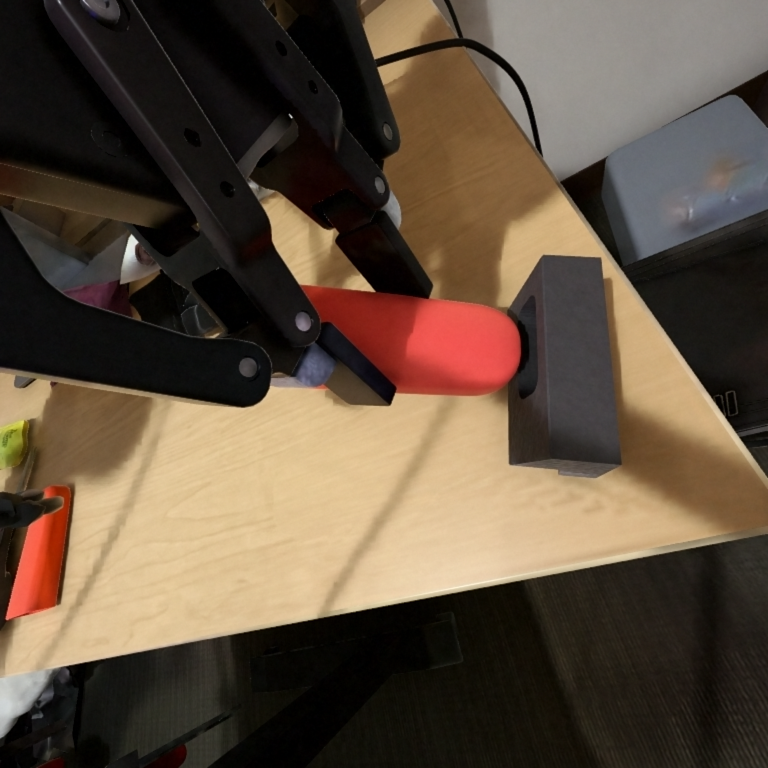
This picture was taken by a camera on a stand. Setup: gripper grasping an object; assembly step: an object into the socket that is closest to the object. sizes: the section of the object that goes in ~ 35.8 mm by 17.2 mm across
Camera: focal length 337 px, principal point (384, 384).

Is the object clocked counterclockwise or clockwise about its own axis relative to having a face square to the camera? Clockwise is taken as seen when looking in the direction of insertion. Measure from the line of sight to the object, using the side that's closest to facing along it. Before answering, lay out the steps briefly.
Across its leading end, its midline runs from (515, 331) to (516, 376)
Square to the camera, that would run from (519, 328) to (512, 378)
So it's rolled about 28° counterclockwise
=> Counterclockwise
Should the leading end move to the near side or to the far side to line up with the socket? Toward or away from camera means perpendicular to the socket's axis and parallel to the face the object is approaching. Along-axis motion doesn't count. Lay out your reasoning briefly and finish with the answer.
Leading end at (515, 353), socket at (526, 347)
Gap along the axis ≈ 2.3 mm
Pushed straight in, it lands at (521, 353)
Its miss has a component of 4.1 px to the far side
Scale that way ≈ 0.87 px/mm
Offset = 4.1 / 0.87 = 4.7 mm
=> Near side
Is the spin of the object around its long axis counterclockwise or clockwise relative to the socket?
Counterclockwise
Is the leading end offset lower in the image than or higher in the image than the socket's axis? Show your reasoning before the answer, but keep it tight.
Leading end at (515, 353), socket at (526, 347)
Gap along the axis ≈ 2.3 mm
Pushed straight in, it lands at (521, 353)
Its miss has a component of 6.5 px toward the bottom of the picture
Scale that way ≈ 2.62 px/mm
Offset = 6.5 / 2.62 = 2.5 mm
=> Lower
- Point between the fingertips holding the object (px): (395, 346)
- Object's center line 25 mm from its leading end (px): (451, 348)
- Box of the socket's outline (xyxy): [517, 295, 538, 398]
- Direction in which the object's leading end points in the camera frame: [0.99, 0.09, -0.06]
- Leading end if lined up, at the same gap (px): (520, 347)
